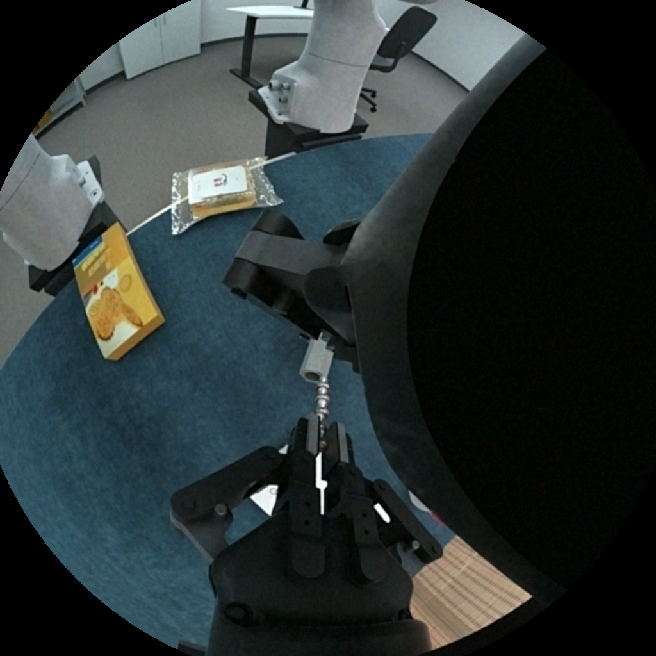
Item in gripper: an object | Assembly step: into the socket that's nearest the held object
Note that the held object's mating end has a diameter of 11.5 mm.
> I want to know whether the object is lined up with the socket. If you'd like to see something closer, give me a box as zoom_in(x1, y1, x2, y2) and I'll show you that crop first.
zoom_in(280, 350, 380, 450)
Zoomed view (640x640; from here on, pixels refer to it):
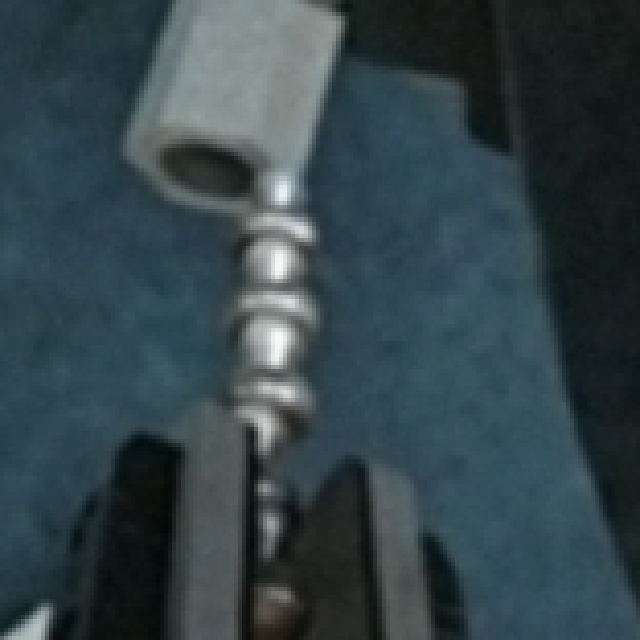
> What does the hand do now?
Tilt the object's tail end 6° left and 27° away from the camera, pivoting on its leading end. Shift the object 0.99 cm left and 0.62 cm away from the camera. Then push it straight in.
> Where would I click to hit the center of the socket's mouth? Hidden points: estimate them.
(208, 171)
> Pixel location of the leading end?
(278, 184)
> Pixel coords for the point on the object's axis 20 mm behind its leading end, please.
(272, 273)
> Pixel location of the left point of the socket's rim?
(156, 155)
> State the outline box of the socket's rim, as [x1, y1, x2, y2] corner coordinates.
[157, 141, 260, 200]
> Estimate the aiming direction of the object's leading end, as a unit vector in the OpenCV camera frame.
[0.02, -0.39, 0.92]
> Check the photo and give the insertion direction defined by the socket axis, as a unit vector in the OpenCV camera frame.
[0.22, -0.72, 0.66]
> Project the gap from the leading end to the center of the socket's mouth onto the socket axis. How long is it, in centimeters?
0.24 cm
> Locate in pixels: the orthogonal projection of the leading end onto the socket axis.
(204, 185)
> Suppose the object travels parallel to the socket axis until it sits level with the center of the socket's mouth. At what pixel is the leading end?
(282, 170)
